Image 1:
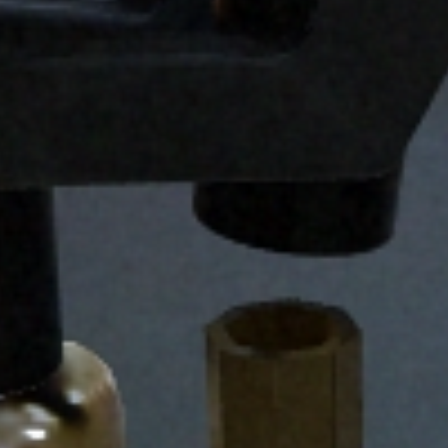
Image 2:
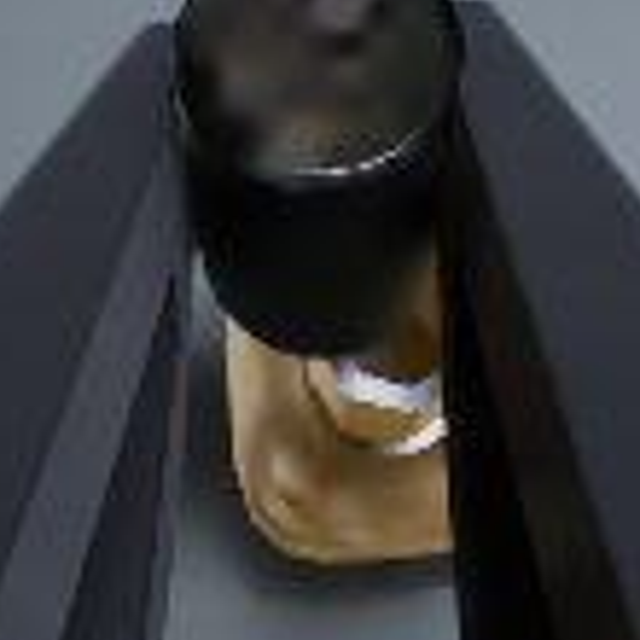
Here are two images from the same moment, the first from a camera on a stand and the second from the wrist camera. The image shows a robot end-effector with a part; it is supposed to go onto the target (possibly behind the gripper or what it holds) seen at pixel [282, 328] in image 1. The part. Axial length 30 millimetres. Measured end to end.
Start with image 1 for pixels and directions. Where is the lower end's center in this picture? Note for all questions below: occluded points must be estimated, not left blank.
[292, 228]

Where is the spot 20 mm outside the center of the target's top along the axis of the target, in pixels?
[275, 82]

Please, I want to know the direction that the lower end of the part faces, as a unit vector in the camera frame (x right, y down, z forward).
[-0.15, 0.93, 0.35]

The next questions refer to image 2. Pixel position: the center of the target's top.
[397, 315]

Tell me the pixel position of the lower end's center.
[319, 236]

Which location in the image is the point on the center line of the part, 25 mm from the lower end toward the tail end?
[318, 77]

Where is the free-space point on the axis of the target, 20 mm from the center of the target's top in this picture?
[411, 264]

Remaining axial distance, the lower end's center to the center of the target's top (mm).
5.7 mm

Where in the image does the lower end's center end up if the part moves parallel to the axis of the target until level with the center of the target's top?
[319, 252]

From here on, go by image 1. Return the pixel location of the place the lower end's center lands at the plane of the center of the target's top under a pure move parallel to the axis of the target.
[294, 295]

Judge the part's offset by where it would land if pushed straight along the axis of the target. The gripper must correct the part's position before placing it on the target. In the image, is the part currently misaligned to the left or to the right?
To the right

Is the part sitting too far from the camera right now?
Yes

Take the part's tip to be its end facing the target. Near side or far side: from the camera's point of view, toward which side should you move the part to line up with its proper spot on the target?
Near side

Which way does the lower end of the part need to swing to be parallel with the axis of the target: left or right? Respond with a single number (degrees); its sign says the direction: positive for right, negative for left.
8

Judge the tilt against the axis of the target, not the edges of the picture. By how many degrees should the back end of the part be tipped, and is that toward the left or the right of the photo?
8°, toward the left.

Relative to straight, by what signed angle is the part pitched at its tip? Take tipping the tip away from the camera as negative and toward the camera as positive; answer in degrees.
+5°

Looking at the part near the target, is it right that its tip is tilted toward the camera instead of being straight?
Yes
